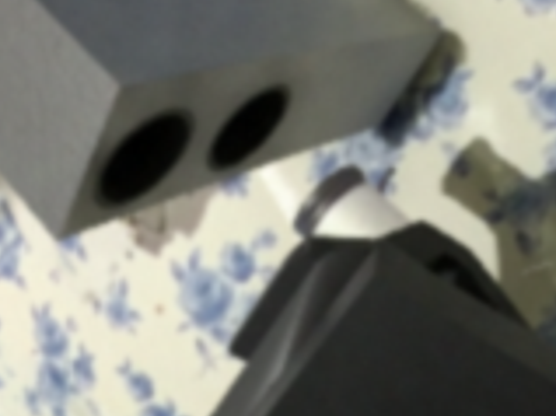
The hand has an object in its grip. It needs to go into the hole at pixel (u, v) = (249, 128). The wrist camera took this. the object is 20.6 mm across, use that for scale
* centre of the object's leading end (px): (324, 198)
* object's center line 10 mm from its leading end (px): (355, 227)
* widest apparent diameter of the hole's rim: 98 px
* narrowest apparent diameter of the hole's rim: 38 px
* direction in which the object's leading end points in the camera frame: [-0.72, -0.67, 0.20]
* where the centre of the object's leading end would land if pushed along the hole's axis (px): (265, 141)
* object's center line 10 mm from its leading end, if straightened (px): (355, 227)

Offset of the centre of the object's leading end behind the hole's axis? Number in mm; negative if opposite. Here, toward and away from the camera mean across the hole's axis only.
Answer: +12.3

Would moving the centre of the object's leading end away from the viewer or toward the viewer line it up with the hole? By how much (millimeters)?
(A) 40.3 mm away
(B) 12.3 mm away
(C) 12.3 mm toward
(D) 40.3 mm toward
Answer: C

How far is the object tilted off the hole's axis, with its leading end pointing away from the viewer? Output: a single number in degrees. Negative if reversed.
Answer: +1

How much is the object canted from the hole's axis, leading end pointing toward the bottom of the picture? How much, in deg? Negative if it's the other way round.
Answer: 0
